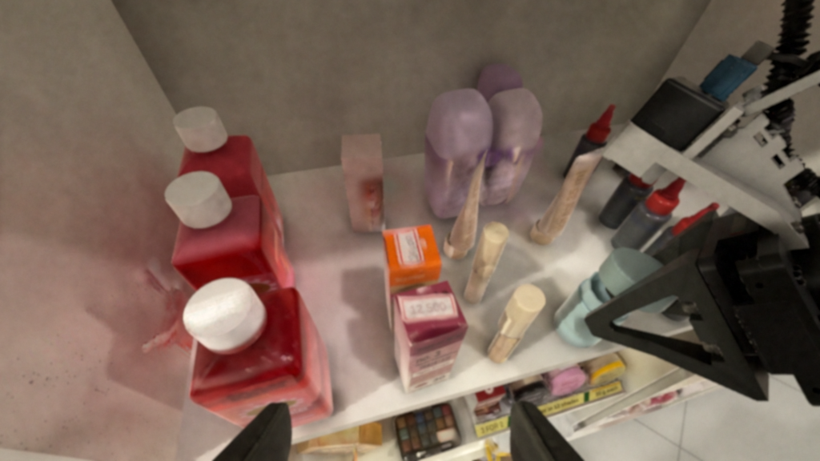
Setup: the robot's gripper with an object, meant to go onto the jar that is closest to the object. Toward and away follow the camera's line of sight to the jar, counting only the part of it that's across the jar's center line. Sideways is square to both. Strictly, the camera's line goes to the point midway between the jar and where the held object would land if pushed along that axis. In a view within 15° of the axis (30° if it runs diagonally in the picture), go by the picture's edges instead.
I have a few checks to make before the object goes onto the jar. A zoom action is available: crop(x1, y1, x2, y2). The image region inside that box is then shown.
crop(530, 250, 700, 420)
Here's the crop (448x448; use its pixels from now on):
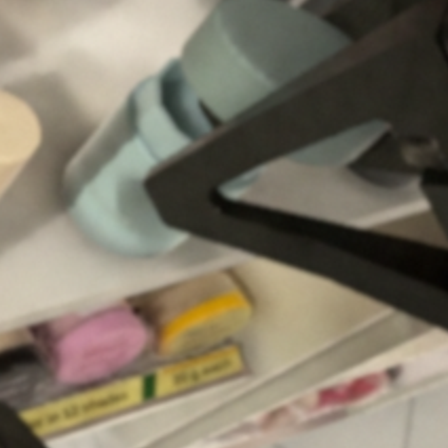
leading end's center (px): (263, 98)
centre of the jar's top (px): (219, 106)
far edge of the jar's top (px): (253, 74)
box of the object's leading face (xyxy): [178, 36, 354, 170]
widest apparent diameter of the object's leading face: 204 px
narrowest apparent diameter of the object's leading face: 86 px
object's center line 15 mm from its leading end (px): (304, 56)
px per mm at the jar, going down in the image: 4.0
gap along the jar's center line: 34 mm
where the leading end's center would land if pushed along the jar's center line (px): (195, 161)
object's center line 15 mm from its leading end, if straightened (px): (299, 65)
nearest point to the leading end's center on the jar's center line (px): (286, 40)
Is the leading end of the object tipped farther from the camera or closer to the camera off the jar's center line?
closer
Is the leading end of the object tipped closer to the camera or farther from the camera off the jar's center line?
closer
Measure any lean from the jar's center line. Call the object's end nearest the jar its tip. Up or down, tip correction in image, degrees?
Up 2°
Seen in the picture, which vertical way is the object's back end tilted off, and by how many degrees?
Up, 2°
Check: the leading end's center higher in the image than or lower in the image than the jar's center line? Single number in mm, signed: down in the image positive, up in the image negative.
6
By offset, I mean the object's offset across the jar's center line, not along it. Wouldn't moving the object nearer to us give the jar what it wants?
No
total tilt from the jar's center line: 16 degrees
